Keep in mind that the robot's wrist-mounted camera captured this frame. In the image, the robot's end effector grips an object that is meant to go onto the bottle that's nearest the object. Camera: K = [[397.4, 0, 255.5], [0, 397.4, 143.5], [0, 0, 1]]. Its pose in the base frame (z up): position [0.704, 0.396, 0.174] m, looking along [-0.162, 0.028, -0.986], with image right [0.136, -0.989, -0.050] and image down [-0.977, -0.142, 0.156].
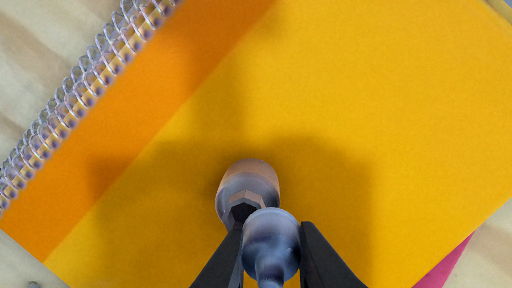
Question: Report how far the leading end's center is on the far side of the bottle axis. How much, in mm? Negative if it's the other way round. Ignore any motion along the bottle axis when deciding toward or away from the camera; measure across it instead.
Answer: 2.0
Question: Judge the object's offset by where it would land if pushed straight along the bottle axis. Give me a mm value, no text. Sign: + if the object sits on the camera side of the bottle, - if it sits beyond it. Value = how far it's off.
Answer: -2.0
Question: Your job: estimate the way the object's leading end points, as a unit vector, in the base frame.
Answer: [0.20, 0.03, -0.98]
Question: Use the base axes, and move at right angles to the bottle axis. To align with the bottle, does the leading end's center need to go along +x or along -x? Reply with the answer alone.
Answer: +x
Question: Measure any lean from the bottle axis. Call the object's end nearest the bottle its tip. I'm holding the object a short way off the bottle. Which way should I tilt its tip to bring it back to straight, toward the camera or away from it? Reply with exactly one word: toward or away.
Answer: away
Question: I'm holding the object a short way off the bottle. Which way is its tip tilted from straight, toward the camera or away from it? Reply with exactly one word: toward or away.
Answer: toward
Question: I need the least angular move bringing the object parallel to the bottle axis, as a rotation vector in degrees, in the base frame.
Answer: [-2, 12, 0]
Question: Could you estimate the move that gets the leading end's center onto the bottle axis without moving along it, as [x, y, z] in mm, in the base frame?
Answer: [1.8, 8.5, 0.0]
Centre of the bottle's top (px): (243, 218)
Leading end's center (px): (272, 232)
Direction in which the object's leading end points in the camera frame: [0.05, -0.35, 0.93]
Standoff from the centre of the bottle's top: 3.1 mm
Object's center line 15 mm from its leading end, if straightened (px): (271, 255)
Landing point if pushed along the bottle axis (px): (272, 228)
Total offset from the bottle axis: 8.7 mm
